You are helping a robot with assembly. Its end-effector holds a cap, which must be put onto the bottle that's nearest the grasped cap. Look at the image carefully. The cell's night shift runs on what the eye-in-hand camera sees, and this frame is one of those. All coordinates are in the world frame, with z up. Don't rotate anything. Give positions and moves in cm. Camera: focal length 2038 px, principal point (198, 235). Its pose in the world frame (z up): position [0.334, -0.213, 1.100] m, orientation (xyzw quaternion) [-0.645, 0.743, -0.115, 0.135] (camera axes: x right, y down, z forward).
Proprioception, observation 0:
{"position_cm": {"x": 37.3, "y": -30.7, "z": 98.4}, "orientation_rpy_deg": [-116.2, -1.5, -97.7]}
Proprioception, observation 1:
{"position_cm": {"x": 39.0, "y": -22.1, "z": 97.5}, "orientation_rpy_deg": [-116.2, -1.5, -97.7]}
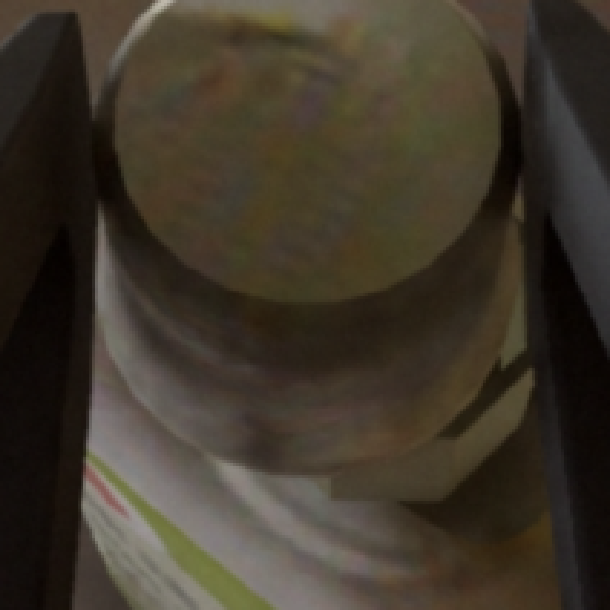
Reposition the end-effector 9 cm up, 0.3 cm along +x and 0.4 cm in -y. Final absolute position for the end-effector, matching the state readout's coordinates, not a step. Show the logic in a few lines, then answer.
Now at {"x": 39.0, "y": -22.1, "z": 97.5}
Move by {"x": 0.3, "y": -0.4, "z": 9.0}
x: 39.0 + 0.3 = 39.3
y: -22.1 - 0.4 = -22.5
z: 97.5 + 9.0 = 106.5
Final answer: {"x": 39.3, "y": -22.5, "z": 106.5}
